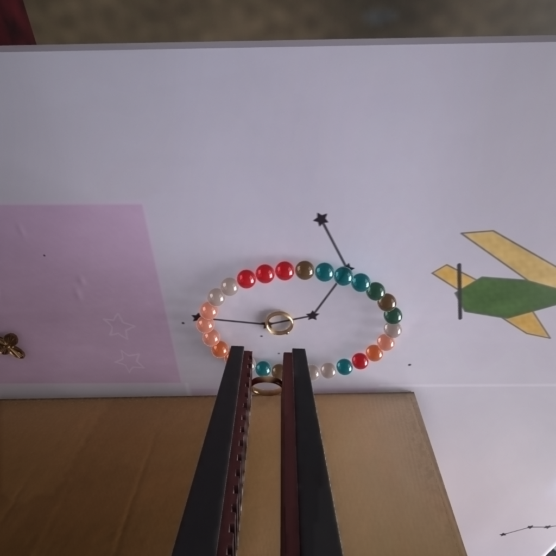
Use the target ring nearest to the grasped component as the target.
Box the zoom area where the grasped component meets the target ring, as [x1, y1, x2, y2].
[210, 290, 350, 430]
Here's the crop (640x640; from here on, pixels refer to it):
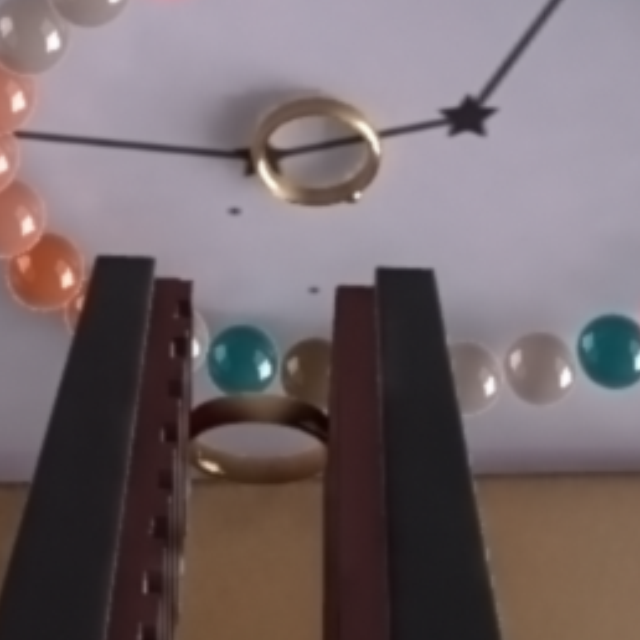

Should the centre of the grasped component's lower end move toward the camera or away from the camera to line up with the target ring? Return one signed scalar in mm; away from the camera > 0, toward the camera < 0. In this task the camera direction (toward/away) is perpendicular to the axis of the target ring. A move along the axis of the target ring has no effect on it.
0

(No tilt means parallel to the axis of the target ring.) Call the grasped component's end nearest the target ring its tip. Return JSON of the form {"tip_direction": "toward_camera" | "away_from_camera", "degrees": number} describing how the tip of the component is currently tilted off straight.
{"tip_direction": "toward_camera", "degrees": 16}
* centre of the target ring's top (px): (319, 163)
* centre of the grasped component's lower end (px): (254, 426)
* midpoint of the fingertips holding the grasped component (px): (260, 400)
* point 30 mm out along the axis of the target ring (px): (321, 404)
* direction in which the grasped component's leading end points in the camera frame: [0.02, -0.75, 0.66]
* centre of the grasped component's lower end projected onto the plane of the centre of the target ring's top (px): (263, 161)
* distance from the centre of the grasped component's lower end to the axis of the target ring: 5 mm
